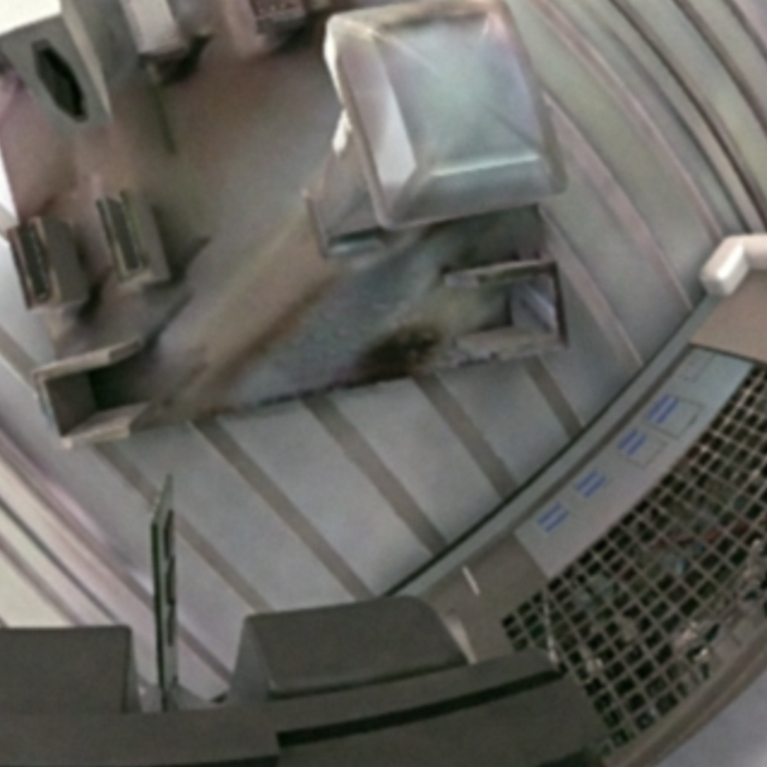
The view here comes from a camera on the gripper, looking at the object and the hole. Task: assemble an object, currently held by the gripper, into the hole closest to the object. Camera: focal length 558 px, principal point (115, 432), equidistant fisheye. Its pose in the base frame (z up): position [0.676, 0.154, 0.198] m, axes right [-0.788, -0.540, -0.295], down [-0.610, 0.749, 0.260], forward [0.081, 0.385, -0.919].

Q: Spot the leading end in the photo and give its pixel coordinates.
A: (162, 496)
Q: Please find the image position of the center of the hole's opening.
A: (62, 84)
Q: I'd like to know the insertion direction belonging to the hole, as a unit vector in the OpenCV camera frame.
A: [-0.15, -0.98, 0.11]
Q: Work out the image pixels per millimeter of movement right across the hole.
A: 3.1
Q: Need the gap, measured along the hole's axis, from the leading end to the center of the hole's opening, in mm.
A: 131 mm
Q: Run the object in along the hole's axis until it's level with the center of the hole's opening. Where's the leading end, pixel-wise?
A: (89, 80)
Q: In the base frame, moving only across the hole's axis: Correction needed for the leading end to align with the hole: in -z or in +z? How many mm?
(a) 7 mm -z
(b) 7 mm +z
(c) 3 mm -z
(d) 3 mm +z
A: d
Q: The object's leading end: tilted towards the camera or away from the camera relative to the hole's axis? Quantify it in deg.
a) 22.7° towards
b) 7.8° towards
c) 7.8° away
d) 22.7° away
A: a
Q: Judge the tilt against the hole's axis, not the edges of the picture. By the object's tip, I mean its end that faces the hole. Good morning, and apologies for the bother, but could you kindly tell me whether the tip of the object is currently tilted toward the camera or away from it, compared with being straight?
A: Toward
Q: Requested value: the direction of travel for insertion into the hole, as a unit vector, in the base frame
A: [0.73, -0.61, -0.31]
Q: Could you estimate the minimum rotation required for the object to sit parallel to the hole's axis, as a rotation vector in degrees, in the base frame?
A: [16, 13, 12]
